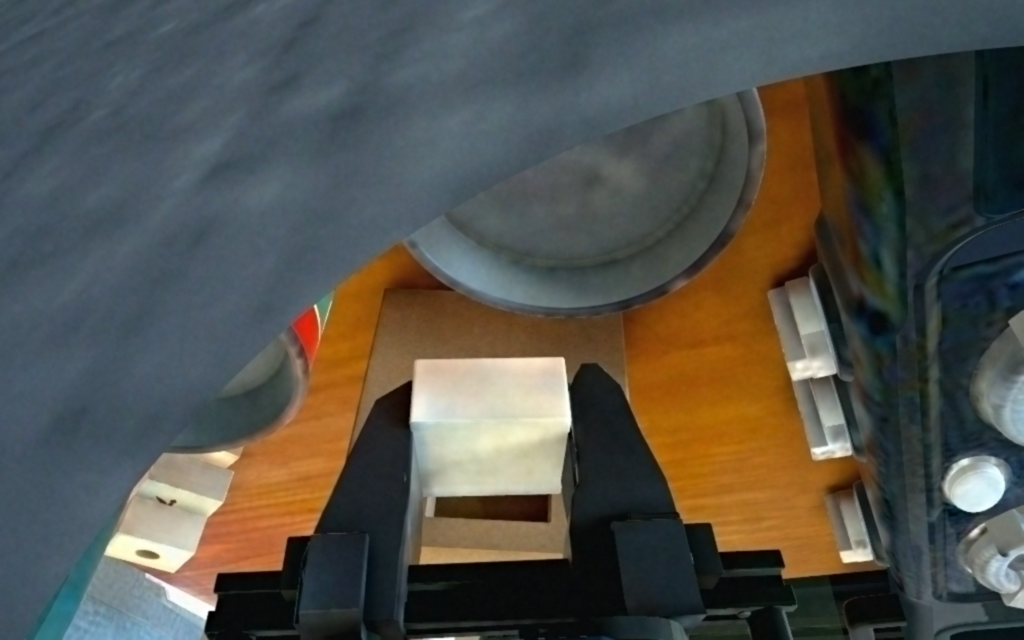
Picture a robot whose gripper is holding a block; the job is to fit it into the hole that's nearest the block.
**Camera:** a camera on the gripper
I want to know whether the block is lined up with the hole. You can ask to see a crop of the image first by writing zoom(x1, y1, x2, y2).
zoom(340, 340, 610, 610)
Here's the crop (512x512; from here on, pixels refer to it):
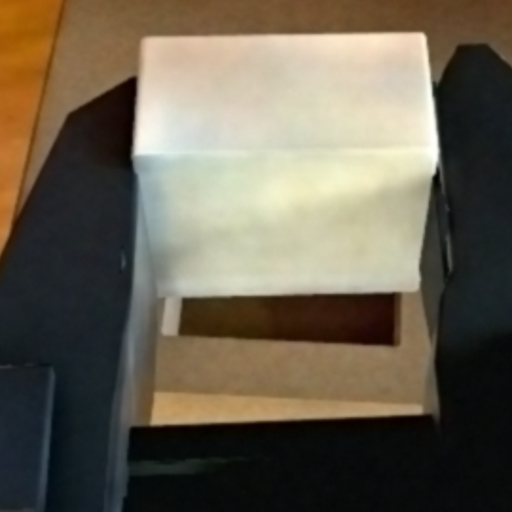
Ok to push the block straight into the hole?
Not yet. Twist the block 5 degrees clockwise, as seen from its tail end. Move the block 5.6 mm away from the camera. Then guide it straight in.
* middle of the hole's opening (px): (284, 284)
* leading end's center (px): (286, 237)
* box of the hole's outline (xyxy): [161, 225, 401, 346]
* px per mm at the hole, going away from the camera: 6.8
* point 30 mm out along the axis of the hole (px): (283, 163)
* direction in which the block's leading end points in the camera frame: [-0.02, 0.67, 0.74]
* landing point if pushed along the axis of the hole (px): (287, 322)
